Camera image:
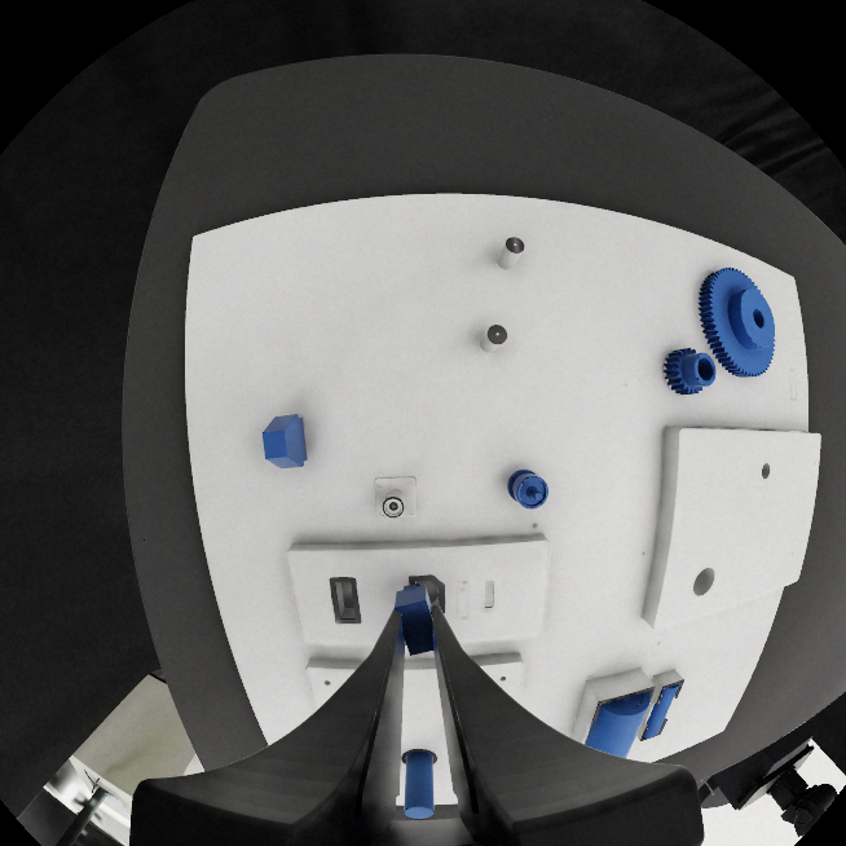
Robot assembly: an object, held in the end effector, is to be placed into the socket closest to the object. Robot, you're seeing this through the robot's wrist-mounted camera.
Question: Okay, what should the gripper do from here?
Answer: Tilt the object's rear end 7° away from the camera, pivoting on its leading end. Shift the object 4.3 mm right. Then guide it straight in.
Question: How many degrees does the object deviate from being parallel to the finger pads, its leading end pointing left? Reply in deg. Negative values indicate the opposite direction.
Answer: 0
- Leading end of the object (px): (417, 601)
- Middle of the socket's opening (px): (427, 599)
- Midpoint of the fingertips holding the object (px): (415, 611)
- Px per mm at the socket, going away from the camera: 2.0
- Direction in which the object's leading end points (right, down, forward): [-0.01, -0.05, 1.00]
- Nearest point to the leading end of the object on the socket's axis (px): (427, 601)
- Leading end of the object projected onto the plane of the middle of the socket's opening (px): (417, 599)
